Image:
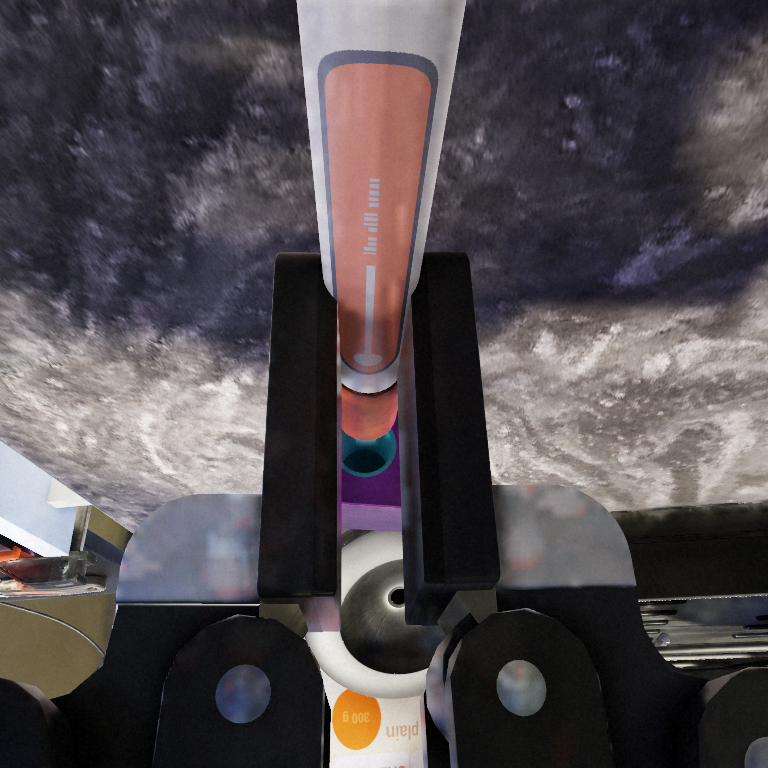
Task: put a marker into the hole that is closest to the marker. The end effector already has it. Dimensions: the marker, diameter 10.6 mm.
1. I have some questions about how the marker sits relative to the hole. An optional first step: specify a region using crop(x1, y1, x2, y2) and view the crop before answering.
crop(300, 280, 520, 500)
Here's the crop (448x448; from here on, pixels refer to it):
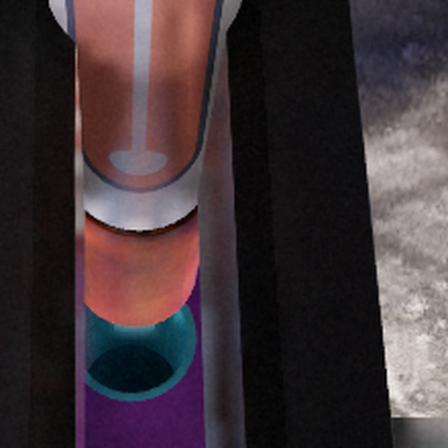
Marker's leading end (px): (134, 268)
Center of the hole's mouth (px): (131, 337)
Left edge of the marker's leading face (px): (72, 267)
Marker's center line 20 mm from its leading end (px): (138, 180)
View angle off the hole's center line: 14 deg
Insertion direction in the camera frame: [-0.03, 0.33, 0.94]
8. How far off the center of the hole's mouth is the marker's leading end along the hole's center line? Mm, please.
Unclear from nearly end-on: probably 23 to 38 mm. A look from the side would settle it.
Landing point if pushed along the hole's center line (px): (133, 356)
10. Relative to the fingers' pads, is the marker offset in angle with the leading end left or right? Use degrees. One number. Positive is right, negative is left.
0
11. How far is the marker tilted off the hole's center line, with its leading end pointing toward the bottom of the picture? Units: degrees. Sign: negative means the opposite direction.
1
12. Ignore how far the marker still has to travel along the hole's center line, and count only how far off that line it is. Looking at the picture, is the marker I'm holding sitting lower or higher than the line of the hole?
lower
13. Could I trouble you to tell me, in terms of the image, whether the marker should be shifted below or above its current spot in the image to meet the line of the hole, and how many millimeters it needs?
Above, 2 mm
